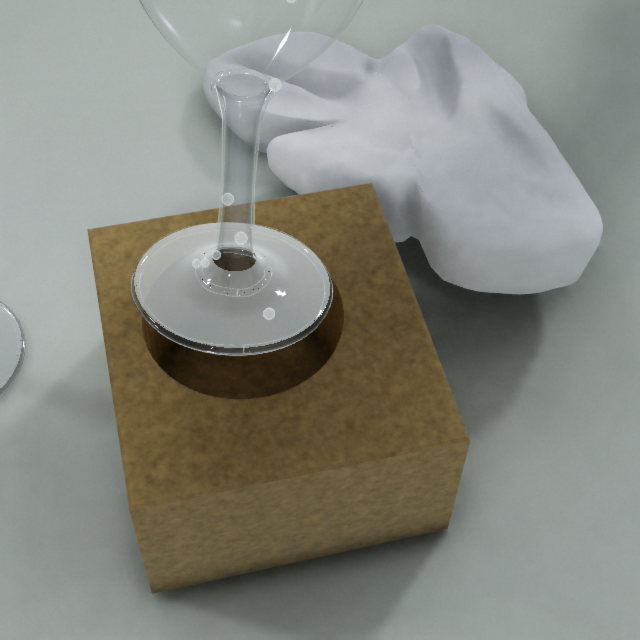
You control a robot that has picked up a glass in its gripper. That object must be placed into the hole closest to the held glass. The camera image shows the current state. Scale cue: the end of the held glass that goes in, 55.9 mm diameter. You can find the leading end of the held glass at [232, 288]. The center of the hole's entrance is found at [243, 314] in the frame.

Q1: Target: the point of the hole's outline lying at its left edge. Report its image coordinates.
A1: [141, 321]
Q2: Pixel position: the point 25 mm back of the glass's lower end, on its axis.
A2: [237, 216]
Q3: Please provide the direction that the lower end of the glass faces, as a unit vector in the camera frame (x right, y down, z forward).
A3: [-0.10, 0.75, 0.66]
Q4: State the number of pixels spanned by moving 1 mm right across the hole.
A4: 3.5
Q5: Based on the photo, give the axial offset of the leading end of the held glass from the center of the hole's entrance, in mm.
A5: 9
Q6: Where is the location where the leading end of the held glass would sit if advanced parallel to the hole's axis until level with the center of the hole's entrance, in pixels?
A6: [234, 308]
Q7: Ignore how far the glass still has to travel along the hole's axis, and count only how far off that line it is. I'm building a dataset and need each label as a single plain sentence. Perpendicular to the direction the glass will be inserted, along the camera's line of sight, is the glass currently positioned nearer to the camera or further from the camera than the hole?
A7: It is positioned further from the camera.
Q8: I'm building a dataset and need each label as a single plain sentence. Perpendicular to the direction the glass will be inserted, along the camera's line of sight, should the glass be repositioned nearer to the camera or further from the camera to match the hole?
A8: It should be repositioned nearer to the camera.
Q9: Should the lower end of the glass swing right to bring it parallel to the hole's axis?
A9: yes
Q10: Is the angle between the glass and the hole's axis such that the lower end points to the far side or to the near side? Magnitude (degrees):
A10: 11 degrees to the near side
